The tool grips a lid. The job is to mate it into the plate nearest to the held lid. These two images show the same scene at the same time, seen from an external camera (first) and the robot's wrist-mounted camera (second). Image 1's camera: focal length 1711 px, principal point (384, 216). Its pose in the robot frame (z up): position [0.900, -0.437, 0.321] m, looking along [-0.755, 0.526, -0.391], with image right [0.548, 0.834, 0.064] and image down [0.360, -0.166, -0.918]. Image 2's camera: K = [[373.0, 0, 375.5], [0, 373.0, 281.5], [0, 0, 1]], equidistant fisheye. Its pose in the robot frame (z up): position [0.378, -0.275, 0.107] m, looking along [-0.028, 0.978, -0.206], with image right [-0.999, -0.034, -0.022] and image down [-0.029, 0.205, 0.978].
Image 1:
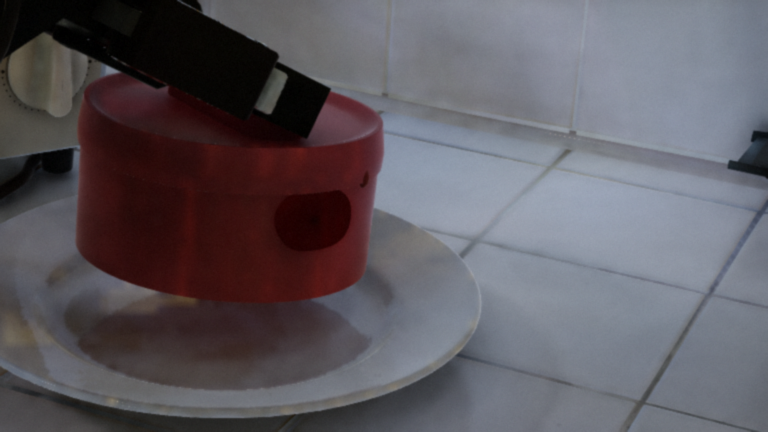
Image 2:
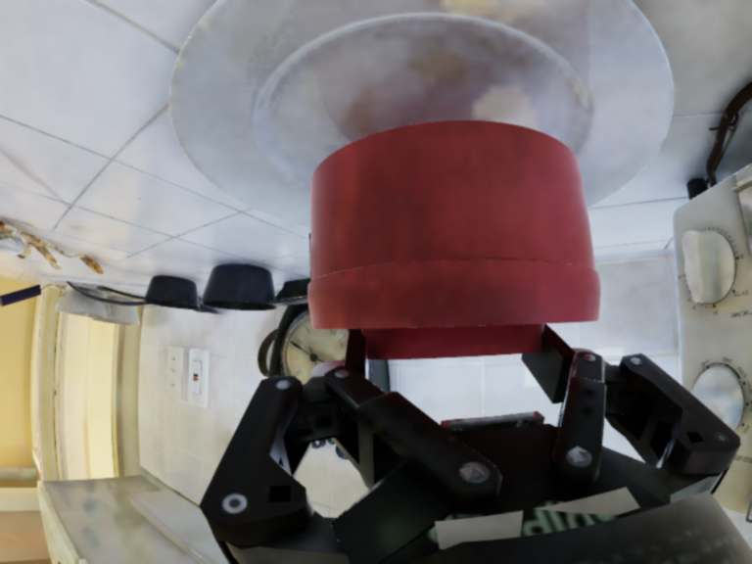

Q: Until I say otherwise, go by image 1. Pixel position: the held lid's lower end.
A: (222, 250)
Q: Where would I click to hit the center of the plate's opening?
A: (216, 280)
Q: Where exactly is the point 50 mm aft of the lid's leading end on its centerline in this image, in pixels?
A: (233, 132)
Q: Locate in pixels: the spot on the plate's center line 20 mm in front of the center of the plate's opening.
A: (217, 235)
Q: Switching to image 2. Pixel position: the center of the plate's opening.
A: (423, 161)
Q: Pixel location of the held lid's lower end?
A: (445, 186)
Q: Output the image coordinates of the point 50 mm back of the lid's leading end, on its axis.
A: (452, 300)
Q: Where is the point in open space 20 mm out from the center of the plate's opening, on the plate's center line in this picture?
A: (425, 203)
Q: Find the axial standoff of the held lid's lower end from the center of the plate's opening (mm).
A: 7.4 mm
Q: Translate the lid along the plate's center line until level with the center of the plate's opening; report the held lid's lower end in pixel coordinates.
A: (444, 172)
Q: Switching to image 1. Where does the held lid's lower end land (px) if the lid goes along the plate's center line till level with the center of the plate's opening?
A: (222, 266)
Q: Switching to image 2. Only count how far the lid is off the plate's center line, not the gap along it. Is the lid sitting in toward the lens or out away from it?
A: out
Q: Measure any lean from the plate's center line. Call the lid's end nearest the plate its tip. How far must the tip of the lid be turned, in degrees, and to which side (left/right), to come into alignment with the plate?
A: 2 degrees, right
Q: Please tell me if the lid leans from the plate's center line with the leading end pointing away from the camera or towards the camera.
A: Towards
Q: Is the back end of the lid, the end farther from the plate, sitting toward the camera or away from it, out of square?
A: Away from it
